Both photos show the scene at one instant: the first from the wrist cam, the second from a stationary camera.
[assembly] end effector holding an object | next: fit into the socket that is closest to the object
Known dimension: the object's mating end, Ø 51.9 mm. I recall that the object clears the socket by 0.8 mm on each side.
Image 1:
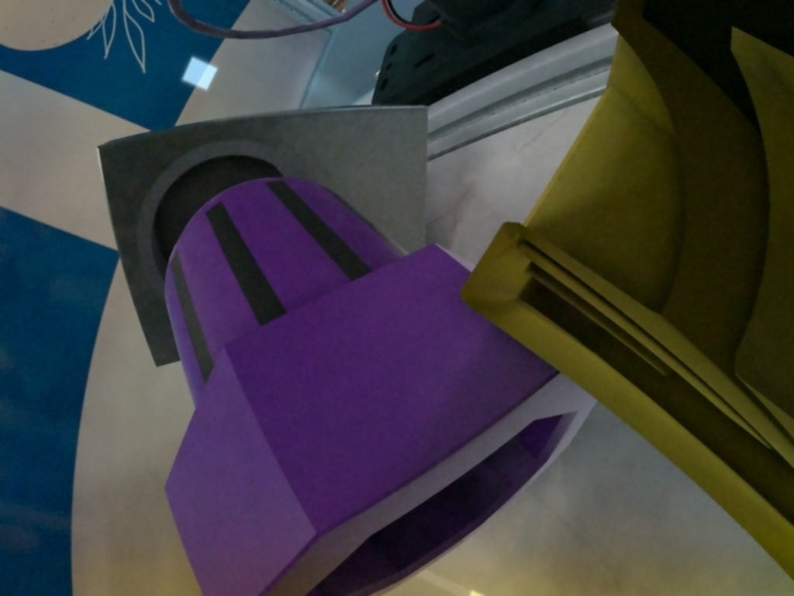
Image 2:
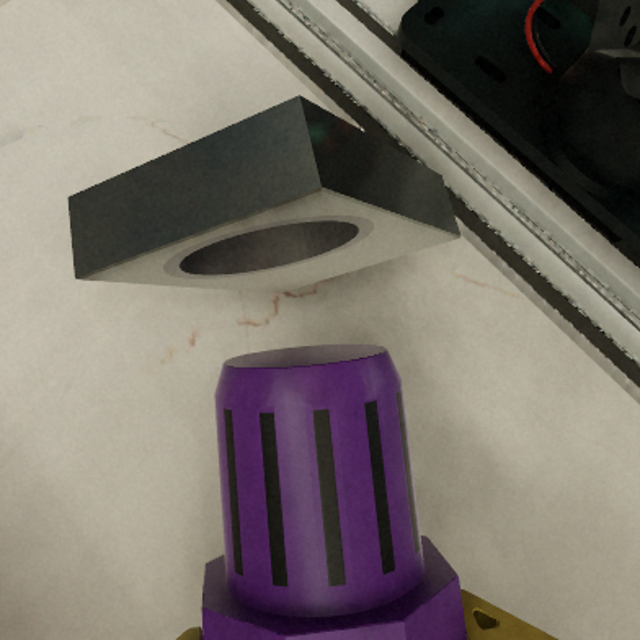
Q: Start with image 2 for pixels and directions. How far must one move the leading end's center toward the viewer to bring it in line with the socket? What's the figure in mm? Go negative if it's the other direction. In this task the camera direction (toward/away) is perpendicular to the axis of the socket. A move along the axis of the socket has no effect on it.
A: 2.6

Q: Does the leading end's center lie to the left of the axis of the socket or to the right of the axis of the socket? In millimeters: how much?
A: right, 3.7 mm

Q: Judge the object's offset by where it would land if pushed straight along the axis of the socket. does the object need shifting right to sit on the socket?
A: no

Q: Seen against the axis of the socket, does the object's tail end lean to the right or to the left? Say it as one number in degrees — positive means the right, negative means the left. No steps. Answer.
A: -7

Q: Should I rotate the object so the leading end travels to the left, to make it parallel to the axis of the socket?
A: yes
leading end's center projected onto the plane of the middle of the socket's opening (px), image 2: (282, 249)
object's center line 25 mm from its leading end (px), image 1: (298, 322)
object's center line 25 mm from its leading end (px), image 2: (313, 450)
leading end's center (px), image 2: (304, 354)
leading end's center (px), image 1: (261, 263)
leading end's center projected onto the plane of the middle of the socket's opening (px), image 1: (243, 229)
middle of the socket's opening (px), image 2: (270, 250)

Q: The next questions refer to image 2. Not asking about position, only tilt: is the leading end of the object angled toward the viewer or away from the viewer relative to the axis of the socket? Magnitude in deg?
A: toward, 10 degrees

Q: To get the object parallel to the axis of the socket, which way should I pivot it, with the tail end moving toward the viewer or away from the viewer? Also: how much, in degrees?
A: toward, 10 degrees
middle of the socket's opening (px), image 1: (232, 238)
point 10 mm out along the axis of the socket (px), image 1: (236, 248)
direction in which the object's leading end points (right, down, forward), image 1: [-0.55, -0.56, 0.61]
